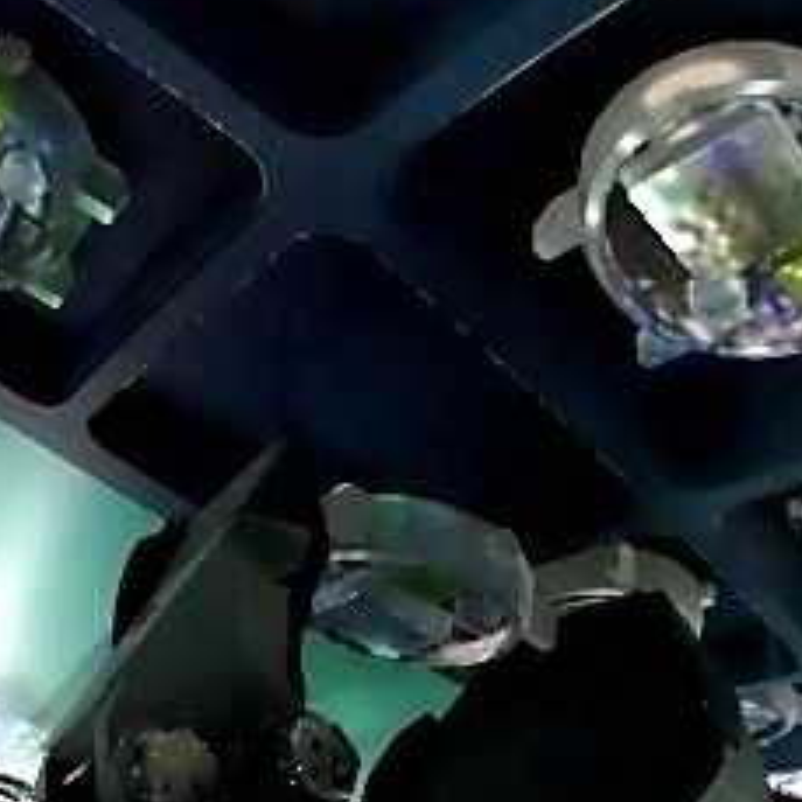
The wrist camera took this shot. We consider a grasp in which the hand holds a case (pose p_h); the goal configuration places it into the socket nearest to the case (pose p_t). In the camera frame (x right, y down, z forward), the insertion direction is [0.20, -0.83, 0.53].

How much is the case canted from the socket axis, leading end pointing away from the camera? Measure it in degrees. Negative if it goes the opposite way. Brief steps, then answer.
Leading end at [410, 558]
10 mm back along its center line: [398, 618]
If it were straight, that would be at [398, 618]
The difference has a component of 0.2 px toward the camera
At about 2.89 px/mm, that's 0.2 / 2.89 = 0.1 mm
Its back end leans asin(0.1 / 10) = 1° that way, so its leading end points away from the camera
=> 1

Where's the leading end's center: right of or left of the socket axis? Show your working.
Leading end at [410, 558], socket at [347, 466]
Gap along the axis ≈ 7.2 mm
Pushed straight in, it lands at [418, 518]
Its miss has a component of 80.6 px right
Scale that way ≈ 6.77 px/mm
Offset = 80.6 / 6.77 = 11.9 mm
=> Right

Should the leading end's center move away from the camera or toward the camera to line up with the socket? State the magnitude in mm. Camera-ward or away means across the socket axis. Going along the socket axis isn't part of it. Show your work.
Leading end at [410, 558], socket at [347, 466]
Gap along the axis ≈ 7.2 mm
Pushed straight in, it lands at [418, 518]
Its miss has a component of 34.0 px away from the camera
Scale that way ≈ 3.65 px/mm
Offset = 34.0 / 3.65 = 9.3 mm
=> Toward, 9.3 mm

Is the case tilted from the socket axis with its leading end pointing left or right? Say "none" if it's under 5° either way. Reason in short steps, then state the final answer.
Leading end at [410, 558]
10 mm back along its center line: [398, 618]
If it were straight, that would be at [398, 618]
The difference has a component of 0.3 px left
At about 7.01 px/mm, that's 0.3 / 7.01 = 0.0 mm
Its back end leans asin(0.0 / 10) = 0° that way
=> none

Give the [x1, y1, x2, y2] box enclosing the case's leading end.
[292, 488, 531, 614]

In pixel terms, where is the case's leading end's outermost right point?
[527, 585]

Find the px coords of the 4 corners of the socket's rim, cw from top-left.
[77, 431], [326, 215], [654, 510], [359, 601]
